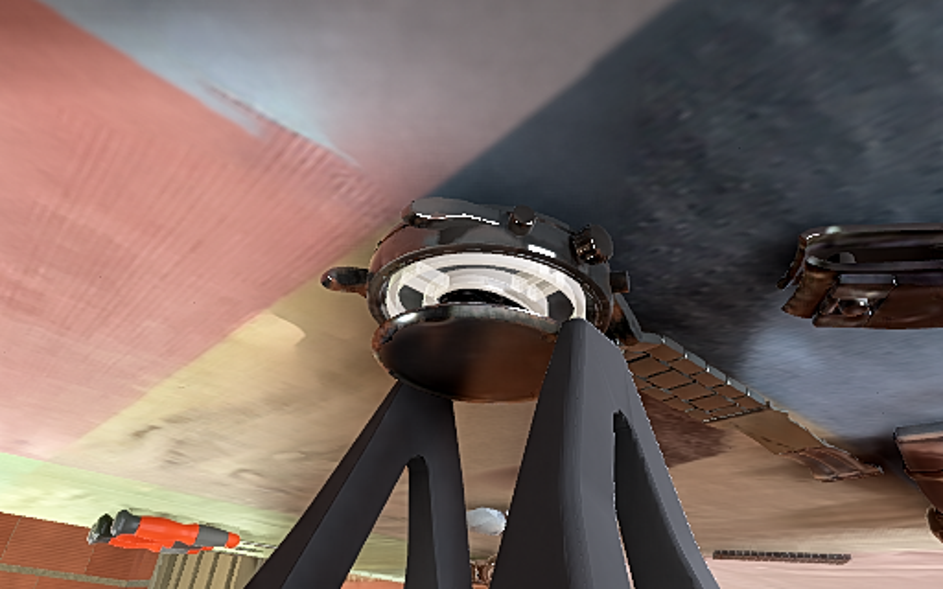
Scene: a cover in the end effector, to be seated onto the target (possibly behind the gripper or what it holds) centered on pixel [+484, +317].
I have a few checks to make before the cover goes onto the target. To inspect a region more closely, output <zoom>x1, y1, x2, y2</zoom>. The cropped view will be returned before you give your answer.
<zoom>280, 150, 700, 570</zoom>
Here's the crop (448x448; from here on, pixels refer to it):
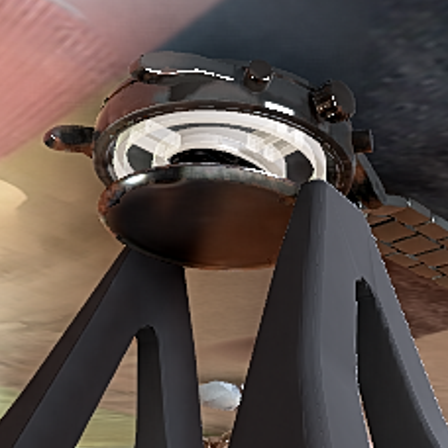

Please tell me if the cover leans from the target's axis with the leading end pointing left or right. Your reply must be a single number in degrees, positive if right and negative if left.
-1

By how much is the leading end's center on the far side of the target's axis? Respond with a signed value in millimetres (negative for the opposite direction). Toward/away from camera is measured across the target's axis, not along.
3.9

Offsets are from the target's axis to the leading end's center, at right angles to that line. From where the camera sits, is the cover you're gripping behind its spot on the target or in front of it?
Behind

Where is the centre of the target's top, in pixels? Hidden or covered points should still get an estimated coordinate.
(218, 179)

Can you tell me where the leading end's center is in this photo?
(213, 218)

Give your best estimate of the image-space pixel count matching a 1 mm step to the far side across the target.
2.9

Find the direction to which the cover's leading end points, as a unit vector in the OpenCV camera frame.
[0.08, -0.85, 0.52]

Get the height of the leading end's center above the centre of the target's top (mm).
5.5

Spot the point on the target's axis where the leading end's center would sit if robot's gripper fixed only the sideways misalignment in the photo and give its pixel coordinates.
(215, 208)

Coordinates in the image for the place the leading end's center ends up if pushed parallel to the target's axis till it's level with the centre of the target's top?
(216, 189)
